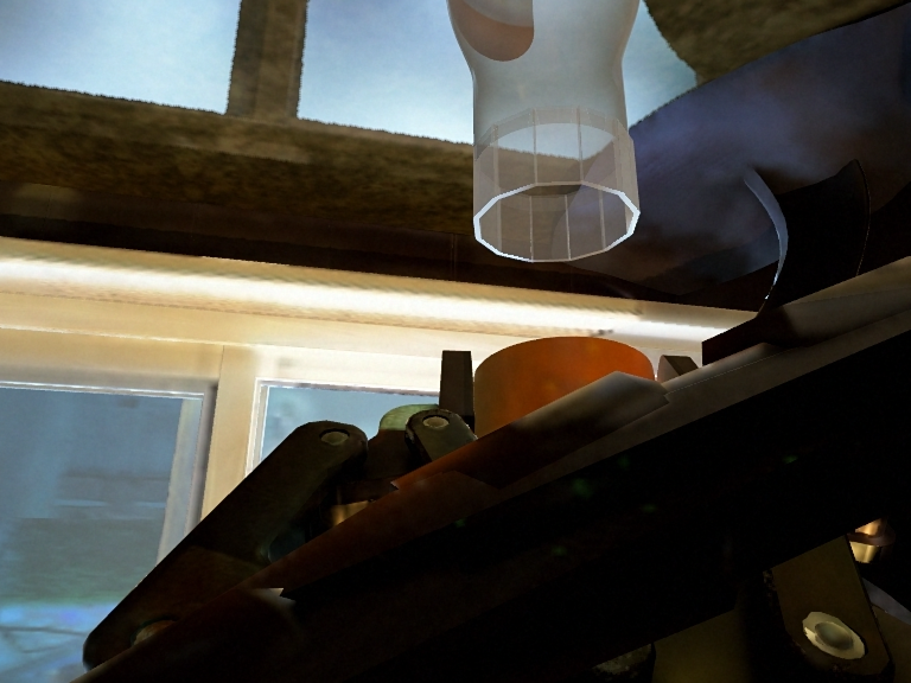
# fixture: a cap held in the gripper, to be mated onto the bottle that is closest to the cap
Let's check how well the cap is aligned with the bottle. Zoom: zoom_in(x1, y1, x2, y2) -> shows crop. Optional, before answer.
zoom_in(390, 90, 780, 480)
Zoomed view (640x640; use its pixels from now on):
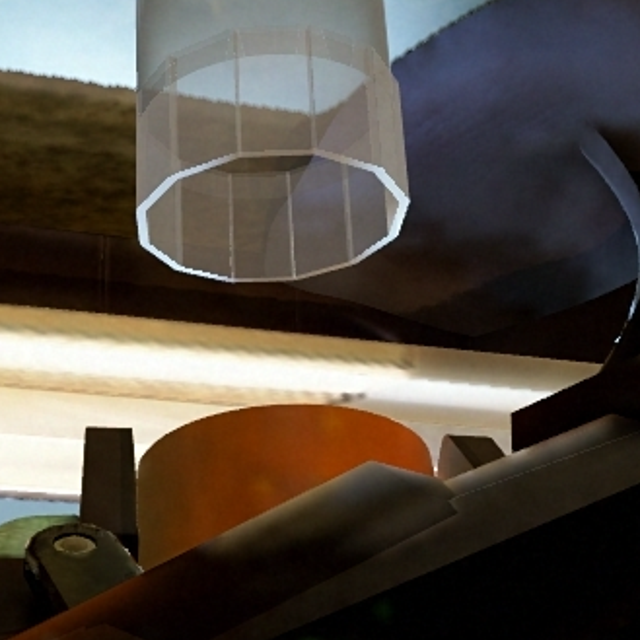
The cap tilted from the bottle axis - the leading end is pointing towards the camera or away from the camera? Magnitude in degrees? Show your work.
If it were straight, the cap would be seen about 74° from end-on
It's seen about 66° from end-on
Its tail end leans 74 - 66 = 8° towards the camera, so its leading end points away from the camera
Final answer: 8° away
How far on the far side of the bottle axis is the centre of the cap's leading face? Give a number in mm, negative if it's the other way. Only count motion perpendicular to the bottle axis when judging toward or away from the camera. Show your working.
Leading end at [281, 470], bottle at [269, 223]
Gap along the axis ≈ 34.1 mm
Pushed straight on, it lands at [272, 272]
Its miss has a component of 49.0 px away from the camera
Scale that way ≈ 2.93 px/mm
Offset = 49.0 / 2.93 = 16.7 mm
Final answer: 16.7
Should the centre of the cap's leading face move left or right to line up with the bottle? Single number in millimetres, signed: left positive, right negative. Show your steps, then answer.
Leading end at [281, 470], bottle at [269, 223]
Gap along the axis ≈ 34.1 mm
Pushed straight on, it lands at [272, 272]
Its miss has a component of 1.4 px right
Scale that way ≈ 6.37 px/mm
Offset = 1.4 / 6.37 = 0.2 mm
Final answer: 0.2
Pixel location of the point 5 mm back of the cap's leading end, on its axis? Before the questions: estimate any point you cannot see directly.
[283, 500]
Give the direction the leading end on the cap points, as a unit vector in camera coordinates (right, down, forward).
[0.02, -0.89, 0.46]
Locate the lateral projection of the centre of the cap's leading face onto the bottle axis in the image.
[278, 437]
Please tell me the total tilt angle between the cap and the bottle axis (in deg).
8
